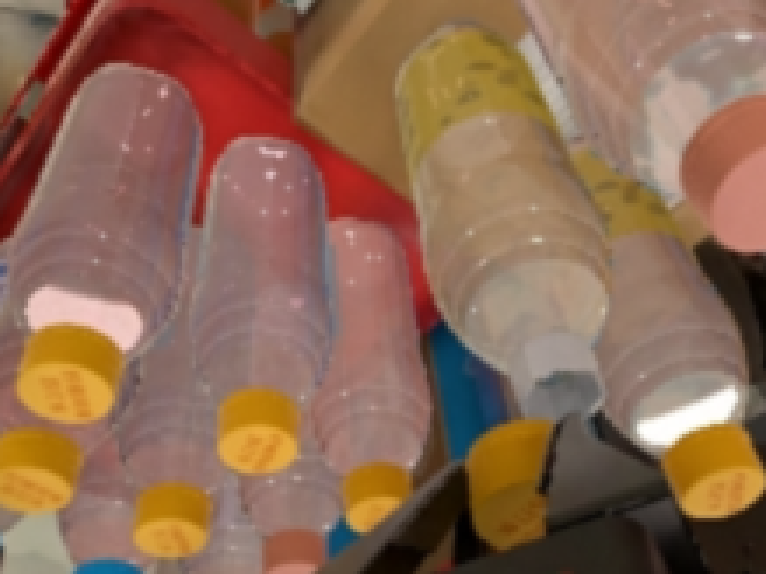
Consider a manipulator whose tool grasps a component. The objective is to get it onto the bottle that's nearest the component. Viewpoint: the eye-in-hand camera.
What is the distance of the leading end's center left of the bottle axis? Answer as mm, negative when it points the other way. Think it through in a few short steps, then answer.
Leading end at (526,460), bottle at (562,399)
Gap along the axis ≈ 20.0 mm
Pushed straight on, it lands at (511,404)
Its miss has a component of 50.2 px left
Scale that way ≈ 3.61 px/mm
Offset = 50.2 / 3.61 = 13.9 mm
Answer: 13.9
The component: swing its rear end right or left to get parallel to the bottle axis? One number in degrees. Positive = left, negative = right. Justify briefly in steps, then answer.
Leading end at (526,460)
10 mm back along its center line: (530,491)
If it were straight, that would be at (534,492)
The difference has a component of 3.4 px left
At about 3.99 px/mm, that's 3.4 / 3.99 = 0.9 mm
Its rear end leans asin(0.9 / 10) = 5° that way, so its leading end points right
Answer: -5
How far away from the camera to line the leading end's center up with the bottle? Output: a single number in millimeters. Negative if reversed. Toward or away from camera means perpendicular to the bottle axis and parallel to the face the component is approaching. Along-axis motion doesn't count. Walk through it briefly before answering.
Leading end at (526,460), bottle at (562,399)
Gap along the axis ≈ 20.0 mm
Pushed straight on, it lands at (511,404)
Its miss has a component of 9.0 px closer to the camera
Scale that way ≈ 2.34 px/mm
Offset = 9.0 / 2.34 = 3.8 mm
Answer: 3.8
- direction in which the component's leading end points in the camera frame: [-0.06, -0.70, 0.71]
